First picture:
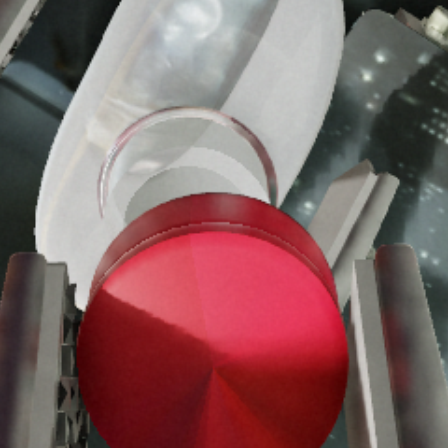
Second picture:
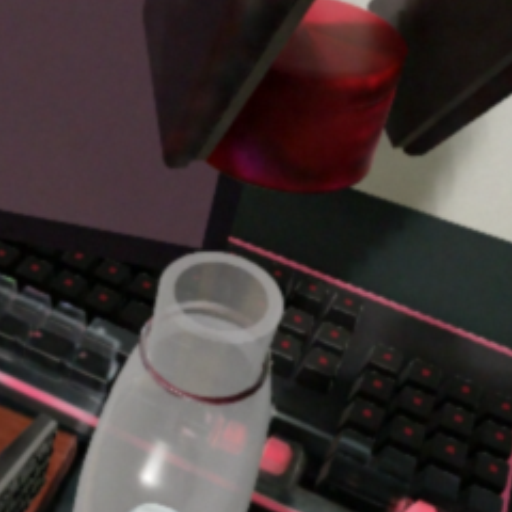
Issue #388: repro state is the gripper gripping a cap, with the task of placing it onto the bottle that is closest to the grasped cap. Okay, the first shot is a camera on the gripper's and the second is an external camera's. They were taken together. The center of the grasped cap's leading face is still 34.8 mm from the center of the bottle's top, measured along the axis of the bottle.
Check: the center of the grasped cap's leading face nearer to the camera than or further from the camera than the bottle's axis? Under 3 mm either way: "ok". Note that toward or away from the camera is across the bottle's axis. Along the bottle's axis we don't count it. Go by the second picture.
ok
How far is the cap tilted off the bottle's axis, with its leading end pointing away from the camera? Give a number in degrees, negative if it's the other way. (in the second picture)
-3.4
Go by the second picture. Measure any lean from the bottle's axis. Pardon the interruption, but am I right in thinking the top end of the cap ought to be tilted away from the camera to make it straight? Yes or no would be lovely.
No
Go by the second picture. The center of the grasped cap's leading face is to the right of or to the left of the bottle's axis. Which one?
right
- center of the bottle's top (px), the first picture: [188, 229]
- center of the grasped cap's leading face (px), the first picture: [214, 316]
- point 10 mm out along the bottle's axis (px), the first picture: [188, 252]
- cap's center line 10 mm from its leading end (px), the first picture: [214, 343]
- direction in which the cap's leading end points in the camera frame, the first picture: [0.04, -0.13, 0.99]
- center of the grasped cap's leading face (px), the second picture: [281, 140]
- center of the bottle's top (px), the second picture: [221, 295]
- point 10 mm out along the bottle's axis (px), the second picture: [232, 257]
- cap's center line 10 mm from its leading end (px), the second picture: [294, 81]
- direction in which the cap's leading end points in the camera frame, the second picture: [-0.07, 0.67, 0.74]
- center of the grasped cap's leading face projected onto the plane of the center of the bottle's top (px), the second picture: [235, 291]
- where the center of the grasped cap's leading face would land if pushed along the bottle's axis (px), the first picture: [209, 224]
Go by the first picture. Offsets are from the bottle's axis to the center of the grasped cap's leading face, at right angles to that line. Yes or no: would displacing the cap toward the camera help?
No
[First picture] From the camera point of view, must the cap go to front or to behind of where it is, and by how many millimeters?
To behind, 1 mm
